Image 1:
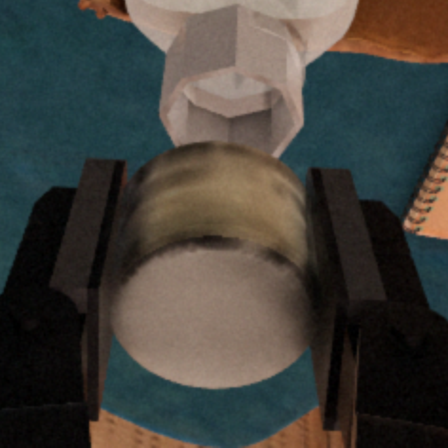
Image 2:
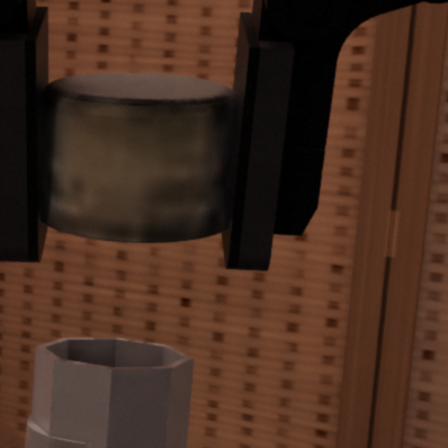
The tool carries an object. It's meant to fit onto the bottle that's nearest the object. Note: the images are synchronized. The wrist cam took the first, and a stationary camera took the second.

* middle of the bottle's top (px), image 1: (231, 119)
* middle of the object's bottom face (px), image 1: (214, 220)
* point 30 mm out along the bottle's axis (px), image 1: (226, 254)
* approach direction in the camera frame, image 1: [0.05, -0.60, 0.80]
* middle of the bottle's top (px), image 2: (114, 352)
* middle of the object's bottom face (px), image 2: (135, 216)
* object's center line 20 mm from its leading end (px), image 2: (140, 94)
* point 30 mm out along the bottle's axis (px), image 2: (125, 171)
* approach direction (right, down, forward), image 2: [-0.06, 0.98, 0.17]
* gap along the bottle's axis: 22.9 mm
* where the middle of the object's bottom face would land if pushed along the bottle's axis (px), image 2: (126, 352)
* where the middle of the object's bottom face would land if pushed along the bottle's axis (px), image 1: (219, 121)
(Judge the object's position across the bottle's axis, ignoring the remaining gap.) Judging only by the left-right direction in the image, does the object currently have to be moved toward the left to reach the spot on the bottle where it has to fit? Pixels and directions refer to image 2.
Yes
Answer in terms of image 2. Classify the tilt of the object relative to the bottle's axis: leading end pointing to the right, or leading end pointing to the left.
right
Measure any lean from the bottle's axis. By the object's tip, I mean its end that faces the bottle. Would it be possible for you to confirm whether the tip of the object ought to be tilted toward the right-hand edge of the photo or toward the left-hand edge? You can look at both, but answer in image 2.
It ought to be tilted toward the left-hand edge.
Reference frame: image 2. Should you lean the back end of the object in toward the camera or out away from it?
away
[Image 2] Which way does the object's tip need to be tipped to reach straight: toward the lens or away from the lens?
Toward the lens, by 10°.
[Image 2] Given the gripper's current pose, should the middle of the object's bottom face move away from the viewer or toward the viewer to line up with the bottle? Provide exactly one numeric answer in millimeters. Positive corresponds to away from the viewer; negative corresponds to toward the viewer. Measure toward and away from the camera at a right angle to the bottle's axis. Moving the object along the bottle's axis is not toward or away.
-0.7
